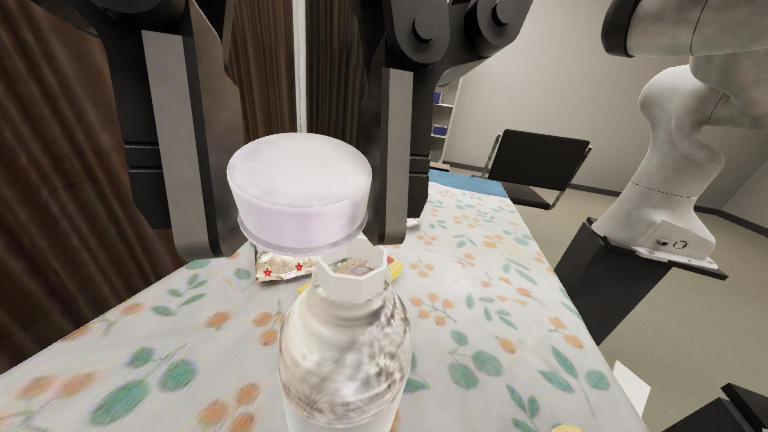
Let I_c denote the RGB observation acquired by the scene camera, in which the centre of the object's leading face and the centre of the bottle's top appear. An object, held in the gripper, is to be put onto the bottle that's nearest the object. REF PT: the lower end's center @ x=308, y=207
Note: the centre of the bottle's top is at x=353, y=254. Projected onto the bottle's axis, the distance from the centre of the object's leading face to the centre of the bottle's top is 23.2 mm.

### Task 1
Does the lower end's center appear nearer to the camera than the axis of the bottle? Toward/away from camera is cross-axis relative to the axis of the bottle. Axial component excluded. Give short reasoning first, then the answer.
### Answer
Lower end at x=308, y=207, bottle at x=353, y=254
Gap along the axis ≈ 23.2 mm
Pushed straight on, it lands at x=311, y=274
Its miss has a component of 19.3 px nearer to the camera
Scale that way ≈ 1.99 px/mm
Offset = 19.3 / 1.99 = 9.7 mm
Answer: Yes

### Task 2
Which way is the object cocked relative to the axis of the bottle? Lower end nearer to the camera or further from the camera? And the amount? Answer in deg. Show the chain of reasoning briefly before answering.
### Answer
If it were straight, the object would be seen about 63° from end-on
It's seen about 47° from end-on
Its top leans 63 - 47 = 16° nearer to the camera, so its lower end points further from the camera
Answer: 16 deg further
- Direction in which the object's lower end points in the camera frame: [-0.18, 0.71, 0.68]
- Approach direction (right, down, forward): [-0.12, 0.87, 0.47]
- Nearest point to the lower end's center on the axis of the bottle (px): x=357, y=194
